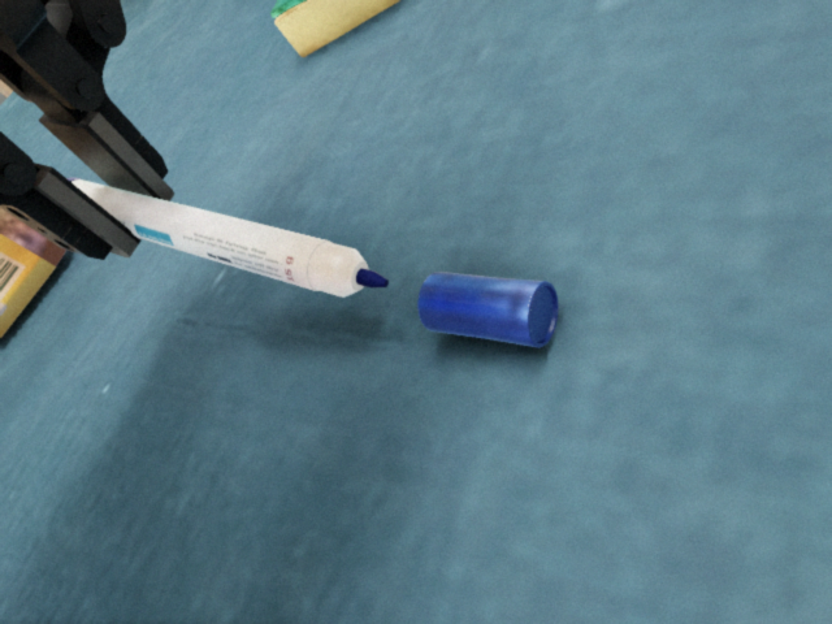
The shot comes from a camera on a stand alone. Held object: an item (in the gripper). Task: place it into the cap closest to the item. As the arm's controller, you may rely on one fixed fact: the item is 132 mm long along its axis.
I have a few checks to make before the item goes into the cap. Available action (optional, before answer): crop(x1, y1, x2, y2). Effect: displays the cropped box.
crop(290, 170, 520, 400)
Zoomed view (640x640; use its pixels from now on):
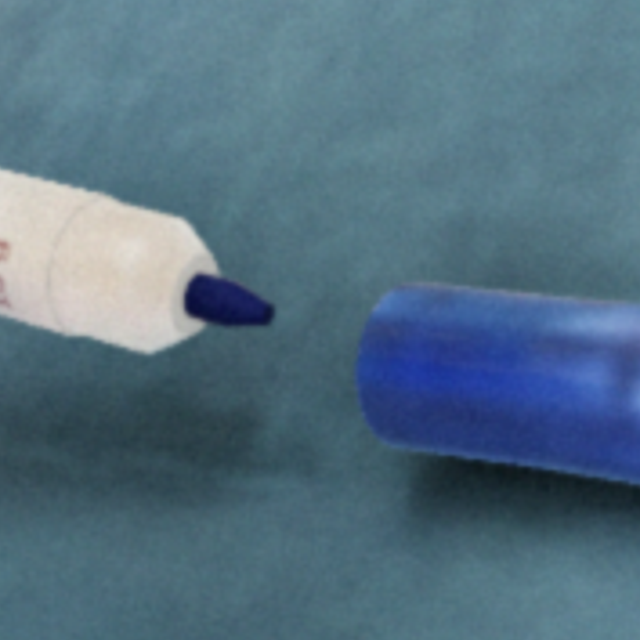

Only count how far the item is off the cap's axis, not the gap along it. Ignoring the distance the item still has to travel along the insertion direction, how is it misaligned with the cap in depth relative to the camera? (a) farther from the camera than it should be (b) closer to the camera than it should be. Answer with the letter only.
b

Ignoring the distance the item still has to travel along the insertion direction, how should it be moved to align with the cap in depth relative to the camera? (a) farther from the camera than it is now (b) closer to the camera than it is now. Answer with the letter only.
a

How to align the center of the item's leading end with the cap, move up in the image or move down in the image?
Down

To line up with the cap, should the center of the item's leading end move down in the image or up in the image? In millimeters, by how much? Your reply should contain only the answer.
Down, 3.1 mm

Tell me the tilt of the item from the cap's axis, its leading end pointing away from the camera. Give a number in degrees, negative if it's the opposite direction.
14

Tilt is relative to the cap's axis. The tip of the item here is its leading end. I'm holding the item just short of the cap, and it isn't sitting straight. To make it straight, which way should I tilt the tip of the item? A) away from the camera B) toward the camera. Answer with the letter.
B

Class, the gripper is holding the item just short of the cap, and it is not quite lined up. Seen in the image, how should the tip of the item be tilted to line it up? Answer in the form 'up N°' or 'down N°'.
up 8°
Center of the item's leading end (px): (268, 314)
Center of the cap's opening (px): (406, 364)
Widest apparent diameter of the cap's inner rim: 151 px
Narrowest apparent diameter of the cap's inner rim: 90 px
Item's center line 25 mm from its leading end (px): (52, 256)
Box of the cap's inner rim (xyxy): [358, 289, 450, 439]
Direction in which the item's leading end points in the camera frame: [0.87, 0.25, -0.42]
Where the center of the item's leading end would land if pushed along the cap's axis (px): (364, 324)
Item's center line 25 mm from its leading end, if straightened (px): (87, 296)
